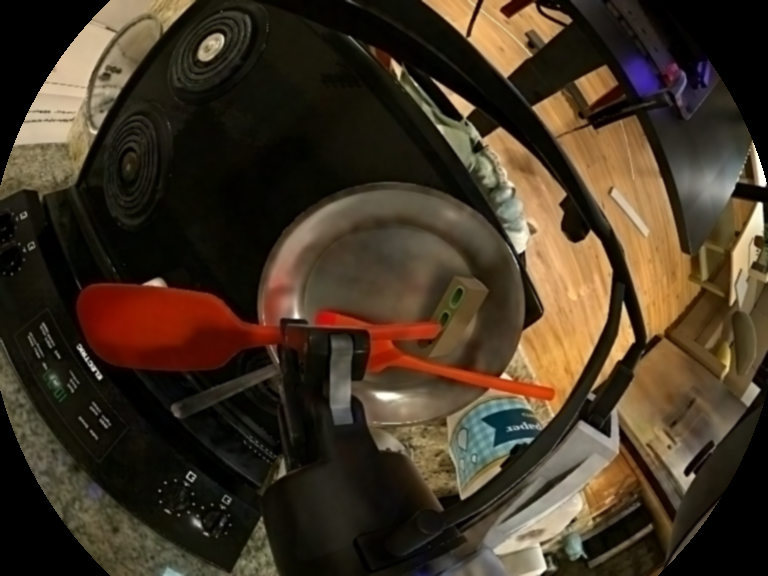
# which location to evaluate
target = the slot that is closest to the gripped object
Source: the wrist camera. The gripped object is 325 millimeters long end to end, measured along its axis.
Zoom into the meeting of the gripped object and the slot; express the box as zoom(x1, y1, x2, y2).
zoom(370, 290, 470, 390)
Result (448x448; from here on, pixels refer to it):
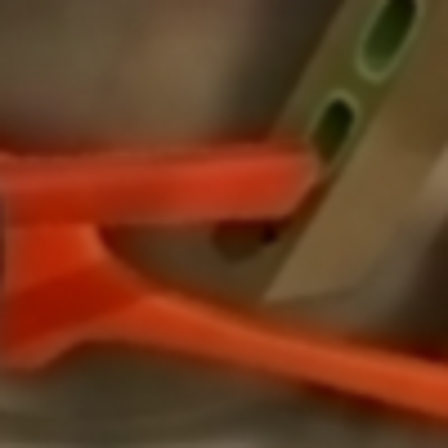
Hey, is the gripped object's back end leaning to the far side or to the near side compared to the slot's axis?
far side
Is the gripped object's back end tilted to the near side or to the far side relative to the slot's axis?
far side
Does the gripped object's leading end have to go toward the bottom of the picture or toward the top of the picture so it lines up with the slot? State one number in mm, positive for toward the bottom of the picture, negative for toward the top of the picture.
-9
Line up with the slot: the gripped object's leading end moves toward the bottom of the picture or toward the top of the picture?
up
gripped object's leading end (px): (305,177)
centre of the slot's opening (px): (327,138)
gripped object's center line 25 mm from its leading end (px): (226,182)
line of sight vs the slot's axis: 40°
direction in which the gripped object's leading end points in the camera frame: [0.83, 0.05, 0.55]
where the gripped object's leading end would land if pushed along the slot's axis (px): (330,175)
